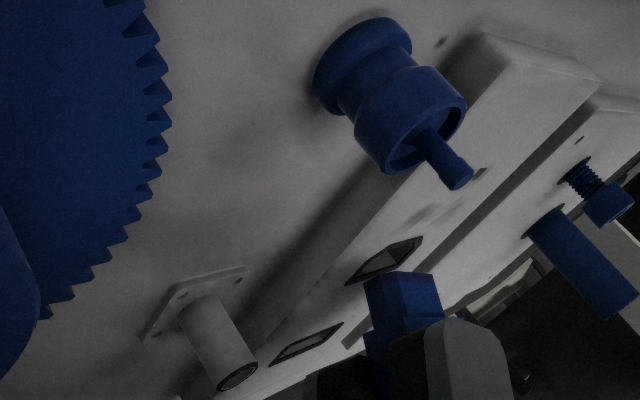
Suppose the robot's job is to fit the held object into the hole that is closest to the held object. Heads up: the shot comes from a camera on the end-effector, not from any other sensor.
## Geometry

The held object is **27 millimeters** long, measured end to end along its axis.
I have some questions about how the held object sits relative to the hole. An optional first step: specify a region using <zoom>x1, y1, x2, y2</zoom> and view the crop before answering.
<zoom>310, 230, 460, 380</zoom>
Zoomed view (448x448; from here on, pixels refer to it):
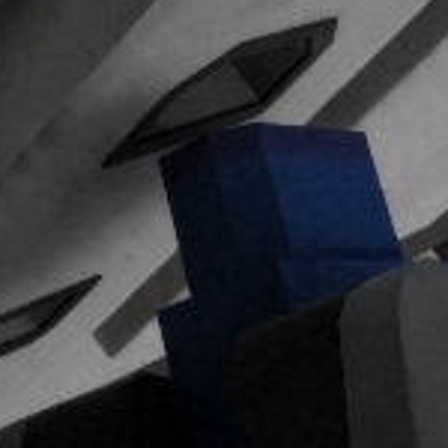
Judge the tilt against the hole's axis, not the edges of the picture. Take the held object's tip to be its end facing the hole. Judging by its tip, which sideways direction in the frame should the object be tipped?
Left
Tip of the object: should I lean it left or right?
Left.
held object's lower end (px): (273, 145)
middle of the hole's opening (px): (234, 88)
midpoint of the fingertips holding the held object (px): (254, 348)
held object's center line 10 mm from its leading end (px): (308, 273)
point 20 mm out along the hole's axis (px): (399, 302)
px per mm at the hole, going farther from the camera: 3.1
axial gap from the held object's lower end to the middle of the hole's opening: 5.3 mm
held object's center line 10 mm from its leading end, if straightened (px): (355, 252)
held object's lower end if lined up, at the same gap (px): (275, 142)
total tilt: 22°
